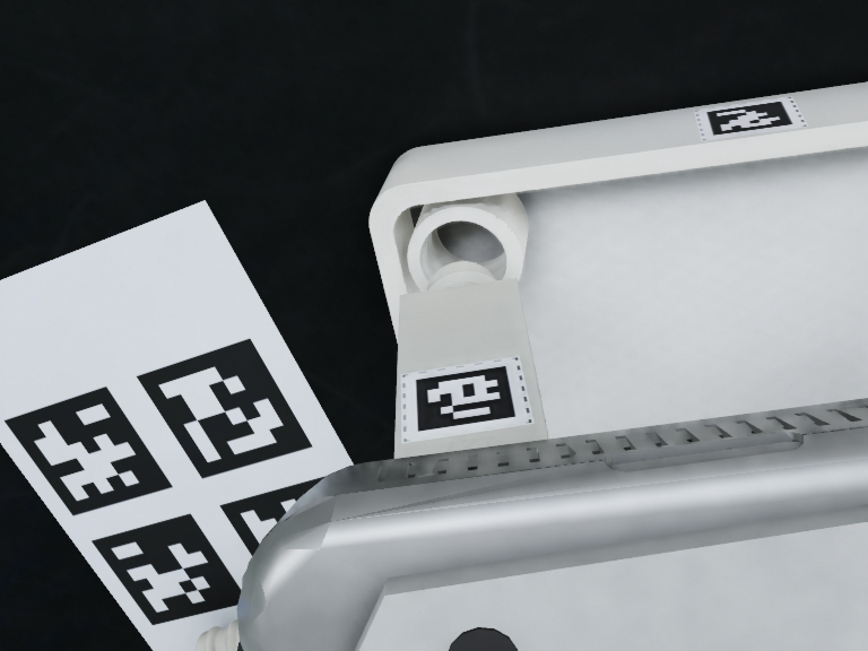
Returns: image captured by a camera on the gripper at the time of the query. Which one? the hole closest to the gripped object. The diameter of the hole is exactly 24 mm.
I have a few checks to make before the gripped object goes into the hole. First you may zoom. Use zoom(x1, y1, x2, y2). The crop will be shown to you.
zoom(270, 150, 620, 500)
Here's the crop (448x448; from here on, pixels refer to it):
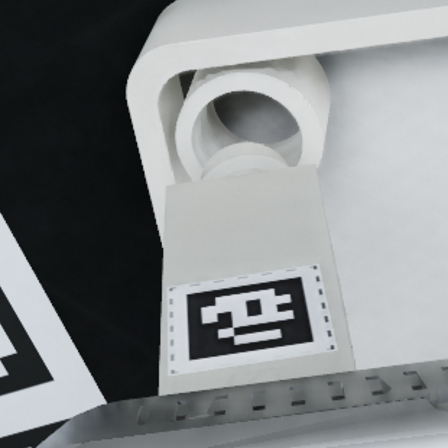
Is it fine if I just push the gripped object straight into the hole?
Not yet. Tilt the gripped object's rear end 9° to the left and 3° further from the camera, pivoting on its leading end. Shift the gripped object 2.1 mm to the left and 7.4 mm nearer to the camera. Then push it straight in.
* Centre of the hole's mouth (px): (246, 141)
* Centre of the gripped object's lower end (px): (245, 181)
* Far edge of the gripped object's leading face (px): (235, 221)
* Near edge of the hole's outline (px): (259, 92)
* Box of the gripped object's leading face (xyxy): [200, 140, 291, 222]
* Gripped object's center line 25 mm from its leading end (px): (250, 237)
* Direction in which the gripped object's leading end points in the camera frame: [-0.01, -0.48, 0.88]
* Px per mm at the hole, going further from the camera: 4.1
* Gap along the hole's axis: 4.3 mm
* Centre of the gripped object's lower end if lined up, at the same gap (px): (244, 150)
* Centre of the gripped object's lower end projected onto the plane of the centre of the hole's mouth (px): (248, 173)
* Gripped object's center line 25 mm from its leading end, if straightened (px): (231, 238)
